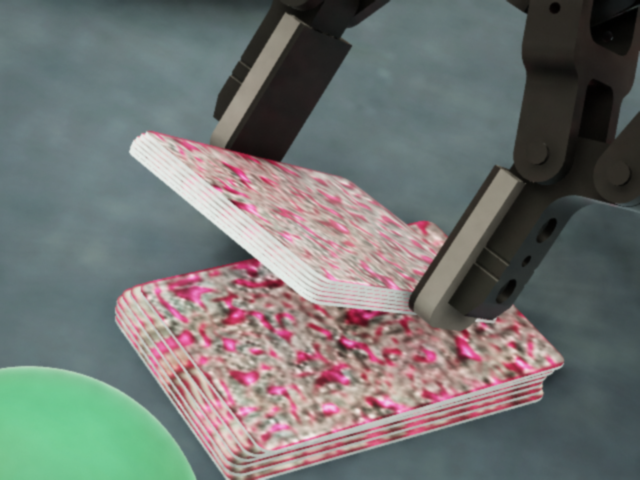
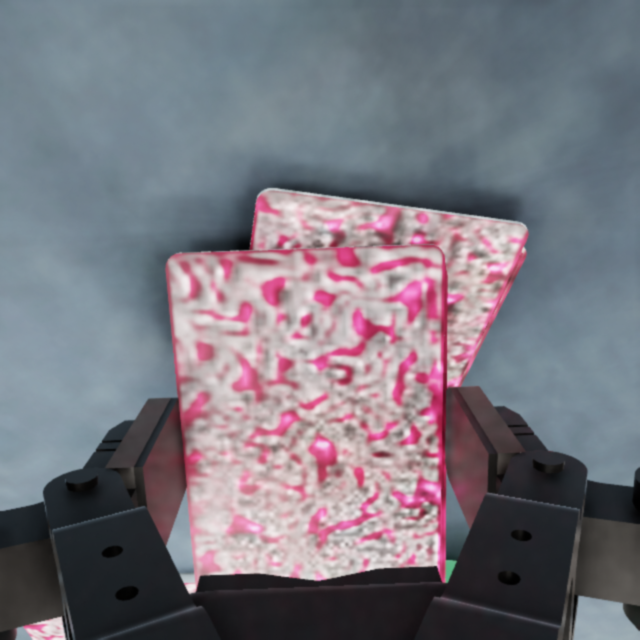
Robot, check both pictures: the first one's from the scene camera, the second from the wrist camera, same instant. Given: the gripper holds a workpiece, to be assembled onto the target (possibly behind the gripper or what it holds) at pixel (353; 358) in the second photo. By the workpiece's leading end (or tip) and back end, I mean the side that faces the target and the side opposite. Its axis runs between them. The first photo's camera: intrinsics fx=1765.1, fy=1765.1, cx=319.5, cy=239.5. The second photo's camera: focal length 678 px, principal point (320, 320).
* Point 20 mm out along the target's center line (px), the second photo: (359, 421)
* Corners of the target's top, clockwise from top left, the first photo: (123, 283), (432, 218), (572, 366), (252, 457)
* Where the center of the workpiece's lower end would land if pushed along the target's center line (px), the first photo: (301, 313)
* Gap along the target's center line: 22 mm
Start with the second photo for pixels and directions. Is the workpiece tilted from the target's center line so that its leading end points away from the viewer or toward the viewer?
Away
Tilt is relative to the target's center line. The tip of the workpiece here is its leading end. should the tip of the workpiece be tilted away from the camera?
no
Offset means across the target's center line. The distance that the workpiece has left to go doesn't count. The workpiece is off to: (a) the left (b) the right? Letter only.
a
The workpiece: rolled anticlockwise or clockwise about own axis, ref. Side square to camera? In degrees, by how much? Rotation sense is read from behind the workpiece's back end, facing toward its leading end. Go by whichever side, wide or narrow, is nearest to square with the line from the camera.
1° anticlockwise
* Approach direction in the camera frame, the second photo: [-0.03, -0.68, 0.73]
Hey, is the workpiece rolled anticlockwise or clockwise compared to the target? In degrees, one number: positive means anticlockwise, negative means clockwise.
13
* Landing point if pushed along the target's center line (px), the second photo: (316, 380)
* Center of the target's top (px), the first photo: (351, 325)
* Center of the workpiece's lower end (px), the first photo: (321, 240)
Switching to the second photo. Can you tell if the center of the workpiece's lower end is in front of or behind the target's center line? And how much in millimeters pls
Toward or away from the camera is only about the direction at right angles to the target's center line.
7 mm behind
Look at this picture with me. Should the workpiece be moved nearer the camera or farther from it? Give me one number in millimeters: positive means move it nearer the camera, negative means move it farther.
+7 mm
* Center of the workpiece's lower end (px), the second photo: (319, 449)
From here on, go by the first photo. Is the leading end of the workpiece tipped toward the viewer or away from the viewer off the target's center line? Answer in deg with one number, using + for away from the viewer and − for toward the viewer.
-23
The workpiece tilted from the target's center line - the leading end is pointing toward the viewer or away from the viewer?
Toward
